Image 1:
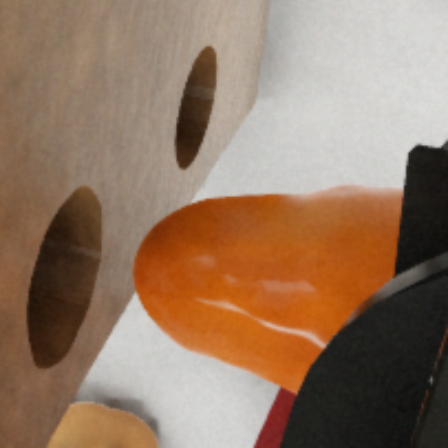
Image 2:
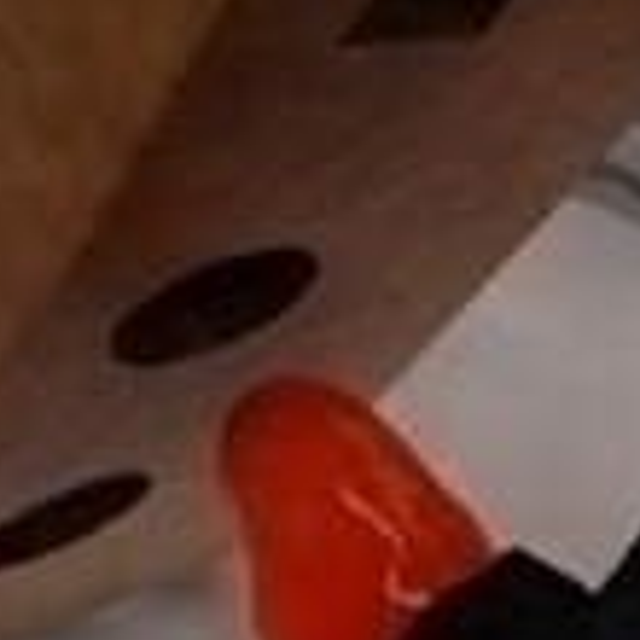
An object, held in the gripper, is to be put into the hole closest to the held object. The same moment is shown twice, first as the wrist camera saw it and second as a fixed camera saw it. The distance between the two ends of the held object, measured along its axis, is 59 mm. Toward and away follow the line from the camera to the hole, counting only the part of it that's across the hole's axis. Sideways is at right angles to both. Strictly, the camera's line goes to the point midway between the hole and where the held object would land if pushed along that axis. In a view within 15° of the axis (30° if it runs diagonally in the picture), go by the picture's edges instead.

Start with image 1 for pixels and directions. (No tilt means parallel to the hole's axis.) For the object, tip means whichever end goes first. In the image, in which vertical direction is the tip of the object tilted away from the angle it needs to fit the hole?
Down

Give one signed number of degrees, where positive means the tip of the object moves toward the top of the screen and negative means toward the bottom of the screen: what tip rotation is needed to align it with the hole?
4

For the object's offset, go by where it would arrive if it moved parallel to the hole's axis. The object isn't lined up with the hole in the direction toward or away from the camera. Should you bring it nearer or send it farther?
Nearer

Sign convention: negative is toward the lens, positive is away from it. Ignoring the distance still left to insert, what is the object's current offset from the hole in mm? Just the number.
2

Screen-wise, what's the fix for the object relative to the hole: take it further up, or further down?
Take it further down on the screen.

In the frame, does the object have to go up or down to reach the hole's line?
It has to go down in the frame.

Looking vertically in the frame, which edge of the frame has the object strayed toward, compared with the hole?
The top edge

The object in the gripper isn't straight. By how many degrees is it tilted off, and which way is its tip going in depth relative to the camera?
9°, tip toward the camera
